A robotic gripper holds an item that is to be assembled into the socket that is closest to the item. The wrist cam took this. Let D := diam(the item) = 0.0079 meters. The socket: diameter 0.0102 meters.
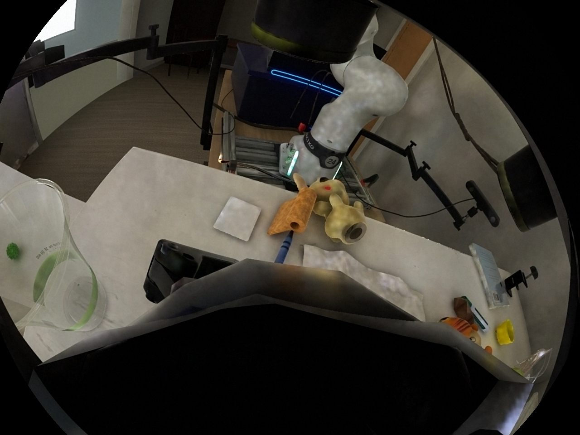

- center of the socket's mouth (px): (295, 225)
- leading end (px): (292, 231)
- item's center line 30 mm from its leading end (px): (282, 253)
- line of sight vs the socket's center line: 48.5°
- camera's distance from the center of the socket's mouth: 21.5 cm
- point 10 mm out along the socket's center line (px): (292, 232)
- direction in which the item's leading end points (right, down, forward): [0.31, -0.66, 0.68]
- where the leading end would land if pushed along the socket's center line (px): (292, 229)
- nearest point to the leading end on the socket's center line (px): (294, 227)

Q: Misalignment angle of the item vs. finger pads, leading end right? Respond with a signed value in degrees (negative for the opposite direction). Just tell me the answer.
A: 1.1

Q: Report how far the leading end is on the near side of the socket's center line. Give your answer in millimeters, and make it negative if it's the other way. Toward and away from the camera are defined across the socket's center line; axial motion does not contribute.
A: -6.7
